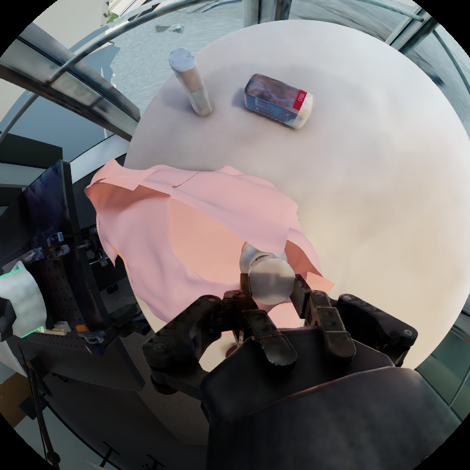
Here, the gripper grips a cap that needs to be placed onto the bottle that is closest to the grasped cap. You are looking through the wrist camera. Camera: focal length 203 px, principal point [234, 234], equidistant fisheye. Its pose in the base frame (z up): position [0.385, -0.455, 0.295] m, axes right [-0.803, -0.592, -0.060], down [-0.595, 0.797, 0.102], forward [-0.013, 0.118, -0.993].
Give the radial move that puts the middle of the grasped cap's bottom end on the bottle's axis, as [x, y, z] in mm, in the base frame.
[-0.4, 2.4, 0.0]
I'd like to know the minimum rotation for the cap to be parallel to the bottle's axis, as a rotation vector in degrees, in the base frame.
[0, 1, 0]
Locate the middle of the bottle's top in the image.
[265, 269]
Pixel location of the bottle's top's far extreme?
[269, 283]
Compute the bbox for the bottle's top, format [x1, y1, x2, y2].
[250, 255, 280, 283]
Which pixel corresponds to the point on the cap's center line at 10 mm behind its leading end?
[271, 282]
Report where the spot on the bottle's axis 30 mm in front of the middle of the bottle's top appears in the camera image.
[268, 279]
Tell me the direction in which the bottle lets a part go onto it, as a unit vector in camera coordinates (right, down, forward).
[0.06, -0.10, 0.99]
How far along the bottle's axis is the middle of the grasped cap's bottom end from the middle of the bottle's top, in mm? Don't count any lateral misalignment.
Can't tell exactly at this size: probably 26 to 48 mm. A closer look would settle it.
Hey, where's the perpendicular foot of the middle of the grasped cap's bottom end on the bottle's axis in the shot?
[268, 280]
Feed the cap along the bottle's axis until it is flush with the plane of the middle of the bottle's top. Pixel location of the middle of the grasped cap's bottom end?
[266, 267]
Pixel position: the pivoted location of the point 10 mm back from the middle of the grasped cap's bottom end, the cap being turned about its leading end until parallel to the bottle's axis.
[271, 282]
